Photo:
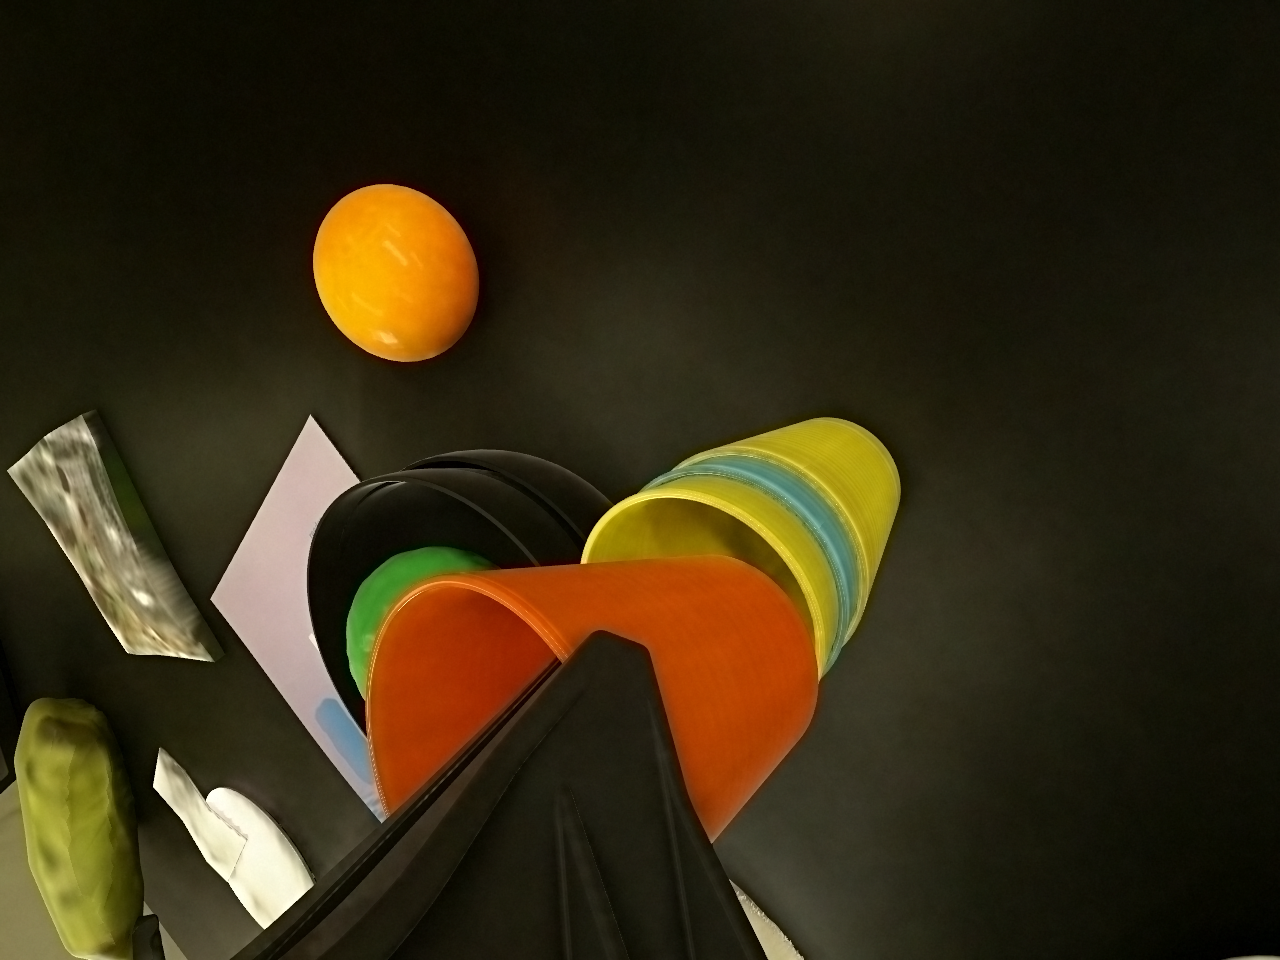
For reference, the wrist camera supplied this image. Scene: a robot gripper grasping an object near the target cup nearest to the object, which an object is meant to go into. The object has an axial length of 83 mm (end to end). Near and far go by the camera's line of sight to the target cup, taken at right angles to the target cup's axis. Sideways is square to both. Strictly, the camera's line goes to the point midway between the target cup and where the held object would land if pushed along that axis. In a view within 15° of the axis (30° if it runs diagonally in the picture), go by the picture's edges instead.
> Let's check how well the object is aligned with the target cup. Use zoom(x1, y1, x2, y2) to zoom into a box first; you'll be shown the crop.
zoom(530, 320, 1120, 910)
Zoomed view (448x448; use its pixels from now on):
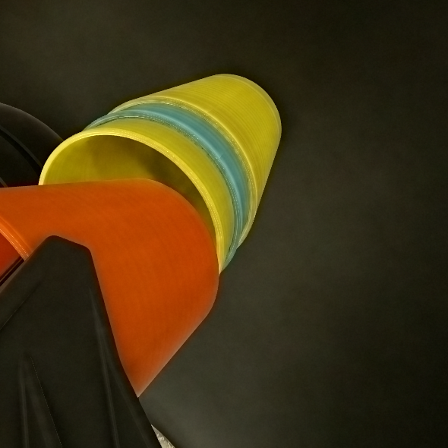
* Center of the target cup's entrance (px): x=122, y=226
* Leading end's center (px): x=150, y=255
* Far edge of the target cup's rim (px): x=76, y=277
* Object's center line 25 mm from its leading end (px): x=105, y=277
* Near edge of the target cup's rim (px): x=178, y=166
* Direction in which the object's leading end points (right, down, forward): [0.65, -0.12, 0.75]
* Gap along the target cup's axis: 12 mm
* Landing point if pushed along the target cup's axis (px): x=163, y=239
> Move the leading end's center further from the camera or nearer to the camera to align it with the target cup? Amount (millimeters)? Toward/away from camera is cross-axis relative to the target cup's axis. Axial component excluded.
Further, 10 mm
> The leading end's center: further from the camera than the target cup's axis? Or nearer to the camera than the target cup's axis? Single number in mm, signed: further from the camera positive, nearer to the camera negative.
-10
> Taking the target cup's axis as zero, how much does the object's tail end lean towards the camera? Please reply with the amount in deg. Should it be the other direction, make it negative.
3
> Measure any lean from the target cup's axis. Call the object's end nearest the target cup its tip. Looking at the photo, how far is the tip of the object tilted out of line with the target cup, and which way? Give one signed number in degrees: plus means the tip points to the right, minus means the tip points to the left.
14°
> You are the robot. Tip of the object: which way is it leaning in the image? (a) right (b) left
a
